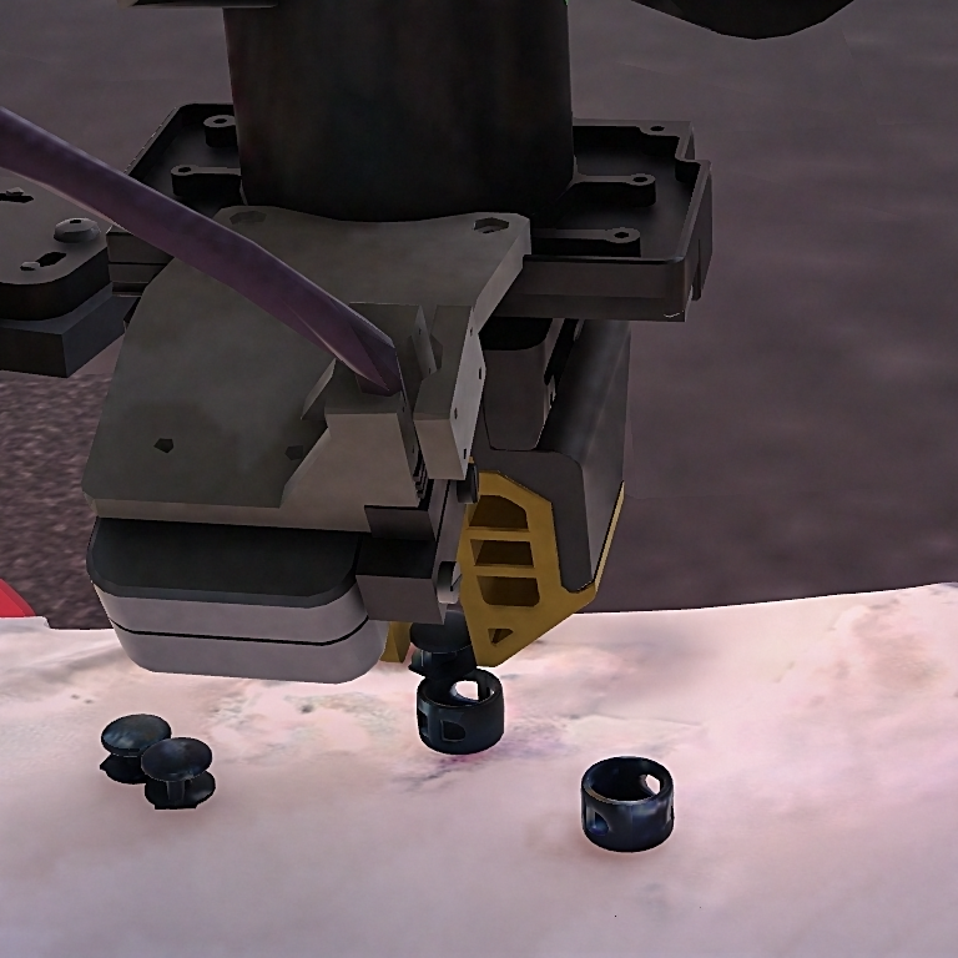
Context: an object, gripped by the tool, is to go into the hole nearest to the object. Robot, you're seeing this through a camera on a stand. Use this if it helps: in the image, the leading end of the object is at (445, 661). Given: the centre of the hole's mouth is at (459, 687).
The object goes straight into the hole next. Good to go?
No. Tilt the object's rear end 3.6° farther from the camera, pivoting on its leading end. Shift the object 2.3 mm right and 7.4 mm closer to the camera. Then slide it straight in.
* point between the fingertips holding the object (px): (445, 654)
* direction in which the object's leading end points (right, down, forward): [0.06, 0.86, 0.50]
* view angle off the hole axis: 59.1°
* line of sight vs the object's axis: 56.1°
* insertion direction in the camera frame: [0.04, 0.90, 0.44]
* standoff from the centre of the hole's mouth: 1.5 mm
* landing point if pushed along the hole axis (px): (446, 667)
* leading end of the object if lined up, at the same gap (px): (459, 680)
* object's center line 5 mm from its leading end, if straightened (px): (444, 638)
